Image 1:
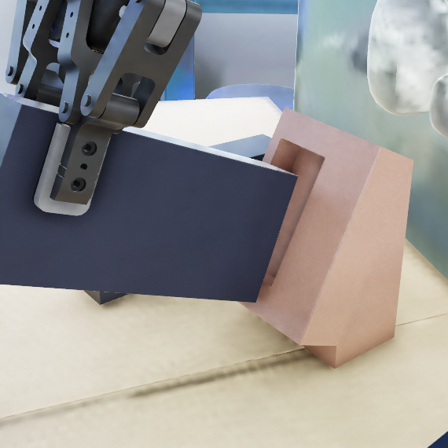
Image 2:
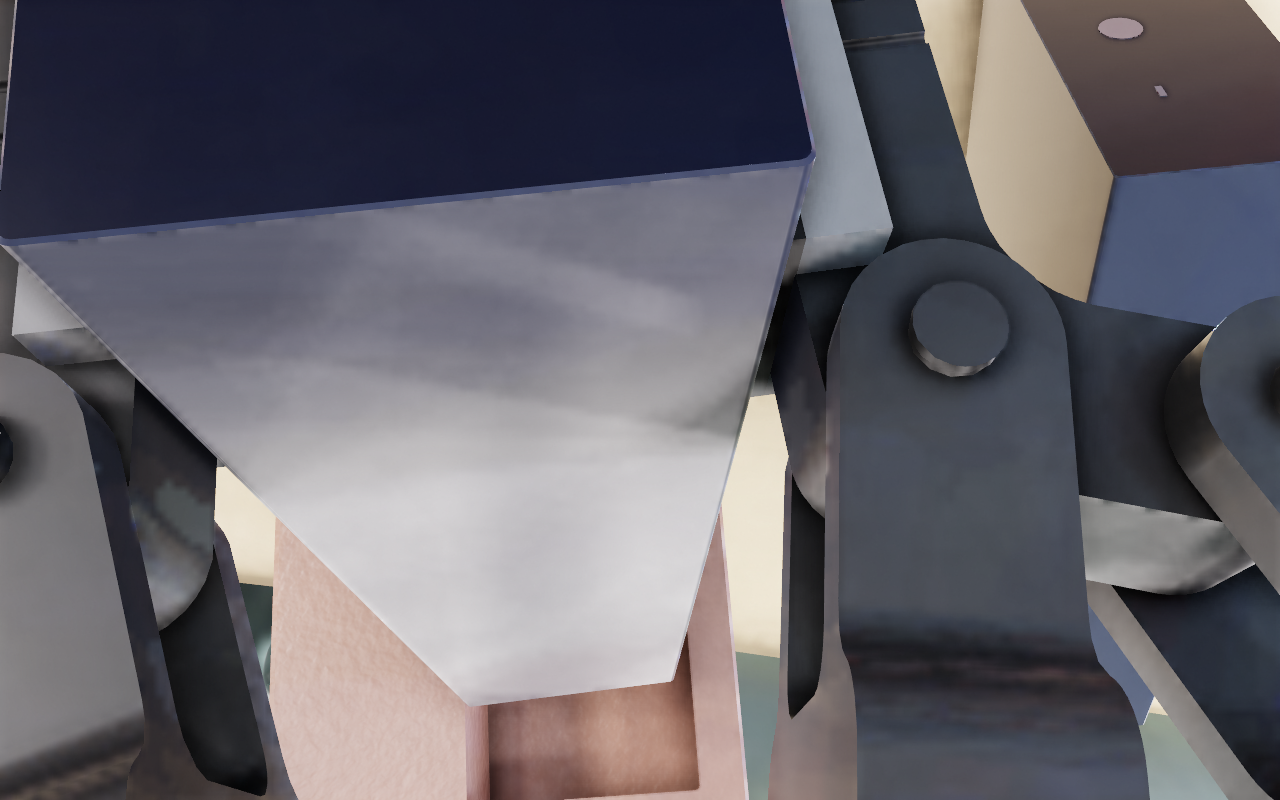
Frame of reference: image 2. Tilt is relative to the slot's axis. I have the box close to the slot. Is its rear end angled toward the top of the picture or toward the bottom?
Top
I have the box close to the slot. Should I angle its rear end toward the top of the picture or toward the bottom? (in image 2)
Bottom
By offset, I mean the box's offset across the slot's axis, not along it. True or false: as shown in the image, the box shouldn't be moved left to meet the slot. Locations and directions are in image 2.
True
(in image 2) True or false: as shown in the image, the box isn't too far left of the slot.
False
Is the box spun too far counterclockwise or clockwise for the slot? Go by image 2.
Counterclockwise
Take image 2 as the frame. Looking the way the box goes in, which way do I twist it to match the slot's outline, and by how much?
Clockwise, 3°
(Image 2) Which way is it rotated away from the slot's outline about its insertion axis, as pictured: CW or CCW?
CCW
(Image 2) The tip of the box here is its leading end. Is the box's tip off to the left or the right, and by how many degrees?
The left, 5°
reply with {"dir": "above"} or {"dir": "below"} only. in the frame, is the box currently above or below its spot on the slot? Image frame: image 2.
{"dir": "above"}
